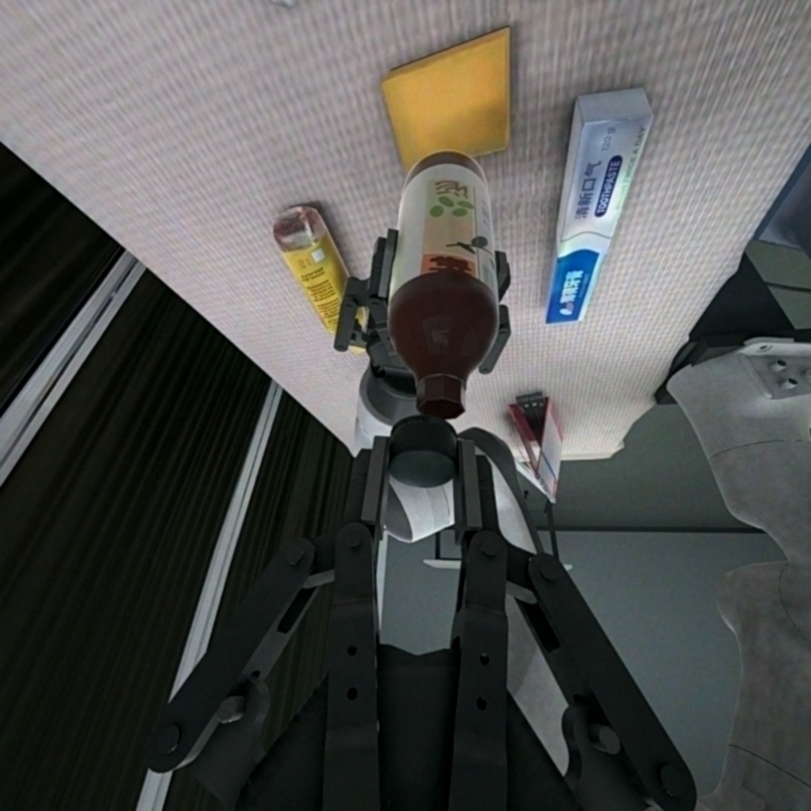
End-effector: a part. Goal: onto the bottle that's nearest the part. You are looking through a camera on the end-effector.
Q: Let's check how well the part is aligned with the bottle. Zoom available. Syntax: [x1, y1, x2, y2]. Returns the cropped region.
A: [330, 350, 490, 510]
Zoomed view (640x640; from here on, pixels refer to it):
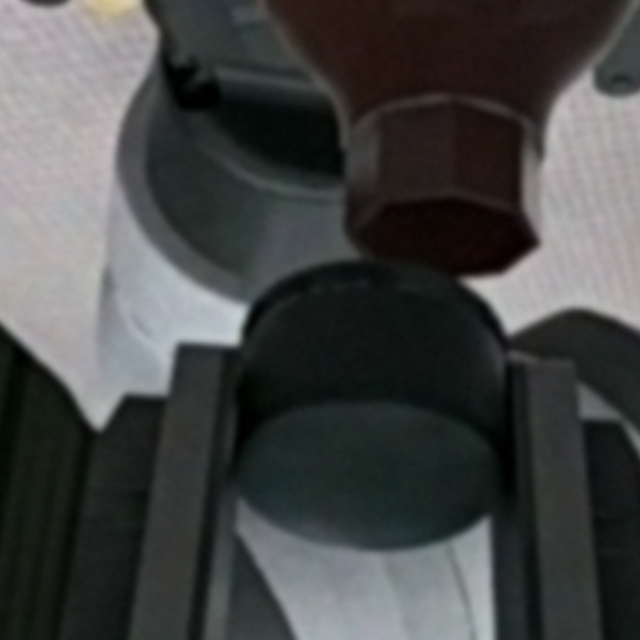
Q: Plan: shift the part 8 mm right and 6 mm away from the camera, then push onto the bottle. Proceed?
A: Not yet. Tilt the part's back end 15 degrees away from the camera, pivoting on its leading end. Then make that move, and push it straight on.
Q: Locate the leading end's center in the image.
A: (372, 348)
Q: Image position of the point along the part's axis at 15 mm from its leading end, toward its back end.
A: (368, 462)
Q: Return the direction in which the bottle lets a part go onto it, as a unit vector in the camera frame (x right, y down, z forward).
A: [0.05, -0.87, 0.49]
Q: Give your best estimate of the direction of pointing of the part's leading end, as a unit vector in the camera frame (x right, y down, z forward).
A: [0.07, -0.72, 0.69]
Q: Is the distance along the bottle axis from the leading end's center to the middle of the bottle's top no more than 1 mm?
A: no
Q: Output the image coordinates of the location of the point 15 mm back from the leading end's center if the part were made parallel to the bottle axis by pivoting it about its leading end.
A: (368, 478)
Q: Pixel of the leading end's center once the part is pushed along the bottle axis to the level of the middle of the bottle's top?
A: (377, 213)
